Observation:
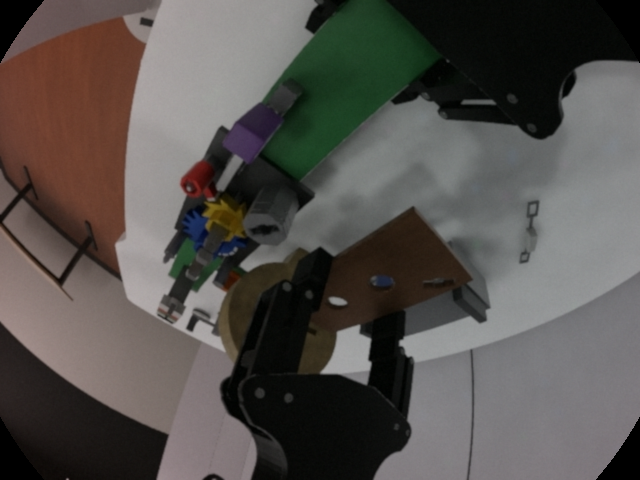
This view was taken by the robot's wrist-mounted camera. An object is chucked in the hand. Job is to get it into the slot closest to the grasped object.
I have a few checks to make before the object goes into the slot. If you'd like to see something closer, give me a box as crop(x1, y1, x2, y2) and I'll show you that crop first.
crop(180, 150, 480, 450)
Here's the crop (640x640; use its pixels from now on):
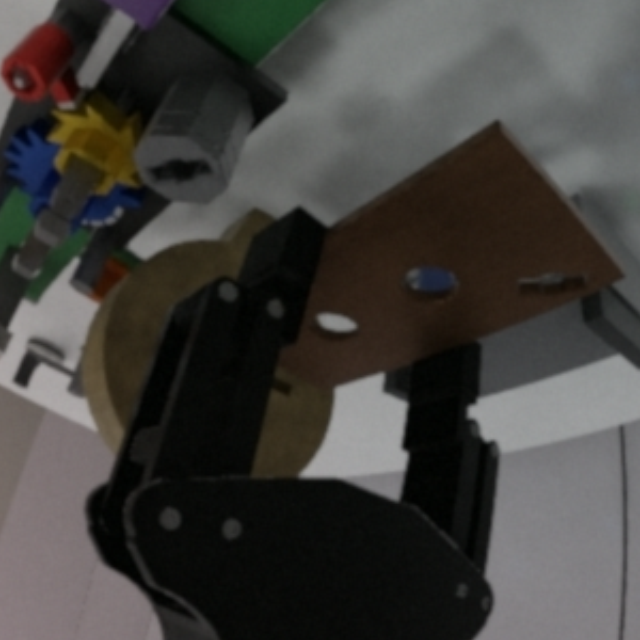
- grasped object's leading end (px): (263, 352)
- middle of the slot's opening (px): (234, 364)
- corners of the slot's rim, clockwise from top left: (173, 326), (292, 384), (289, 397), (168, 340)
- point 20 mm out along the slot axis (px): (265, 353)
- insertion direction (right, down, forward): [-0.61, 0.43, 0.66]
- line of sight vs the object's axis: 38.7°
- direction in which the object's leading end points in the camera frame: [-0.62, 0.45, 0.64]
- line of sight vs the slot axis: 34.0°
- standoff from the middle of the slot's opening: 0.0294 m
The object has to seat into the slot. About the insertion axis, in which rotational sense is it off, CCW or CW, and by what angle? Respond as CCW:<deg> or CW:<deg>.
CW:4.0
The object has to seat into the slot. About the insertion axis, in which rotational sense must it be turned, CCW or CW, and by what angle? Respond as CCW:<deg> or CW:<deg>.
CCW:4.0
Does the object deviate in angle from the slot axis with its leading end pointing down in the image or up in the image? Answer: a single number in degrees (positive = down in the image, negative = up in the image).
1.2
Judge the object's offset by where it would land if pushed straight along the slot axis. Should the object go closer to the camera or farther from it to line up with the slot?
Farther
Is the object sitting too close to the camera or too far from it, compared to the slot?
Too close
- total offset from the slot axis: 0.0076 m
